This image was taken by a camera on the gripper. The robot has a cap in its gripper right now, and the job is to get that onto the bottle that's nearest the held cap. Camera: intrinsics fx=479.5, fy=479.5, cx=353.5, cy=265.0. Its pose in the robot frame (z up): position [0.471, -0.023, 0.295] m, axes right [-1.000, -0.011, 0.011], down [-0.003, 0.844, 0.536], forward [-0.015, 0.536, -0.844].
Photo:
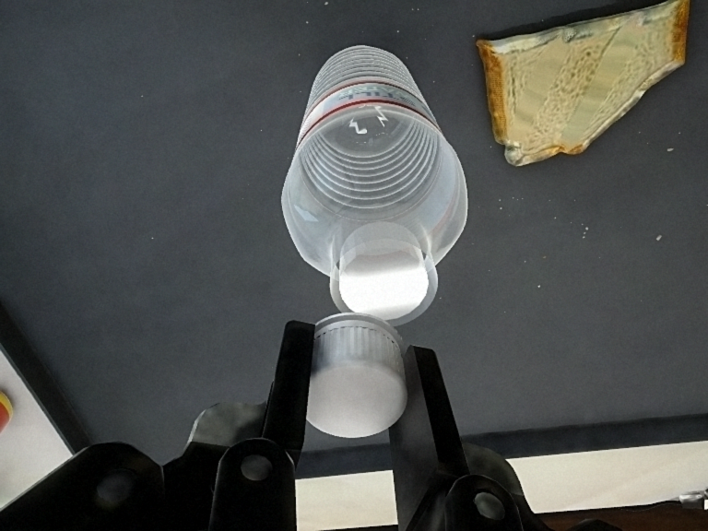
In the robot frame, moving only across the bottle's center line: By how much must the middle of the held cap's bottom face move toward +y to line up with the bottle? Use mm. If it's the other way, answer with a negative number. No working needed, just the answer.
-17.0

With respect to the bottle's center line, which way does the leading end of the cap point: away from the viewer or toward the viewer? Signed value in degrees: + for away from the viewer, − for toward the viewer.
+2

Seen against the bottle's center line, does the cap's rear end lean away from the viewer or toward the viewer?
toward

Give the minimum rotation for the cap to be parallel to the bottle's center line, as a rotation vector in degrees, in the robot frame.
[-2, 0, 0]

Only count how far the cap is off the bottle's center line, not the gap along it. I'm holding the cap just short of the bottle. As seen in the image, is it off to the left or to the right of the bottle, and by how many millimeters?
To the left, 8.9 mm

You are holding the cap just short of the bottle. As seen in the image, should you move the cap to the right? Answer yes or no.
Yes
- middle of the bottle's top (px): [383, 286]

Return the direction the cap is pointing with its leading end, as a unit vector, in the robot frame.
[0.00, 0.03, -1.00]
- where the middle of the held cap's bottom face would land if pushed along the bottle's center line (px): [351, 338]

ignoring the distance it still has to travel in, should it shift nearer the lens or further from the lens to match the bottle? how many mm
nearer the lens, 16.5 mm

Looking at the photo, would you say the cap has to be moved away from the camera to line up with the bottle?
No
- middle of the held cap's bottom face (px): [352, 354]
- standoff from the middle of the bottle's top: 6.1 mm
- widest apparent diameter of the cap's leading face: 106 px
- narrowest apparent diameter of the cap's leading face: 81 px

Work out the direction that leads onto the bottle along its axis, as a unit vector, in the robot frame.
[0.00, 0.00, -1.00]
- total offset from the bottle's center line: 18.7 mm
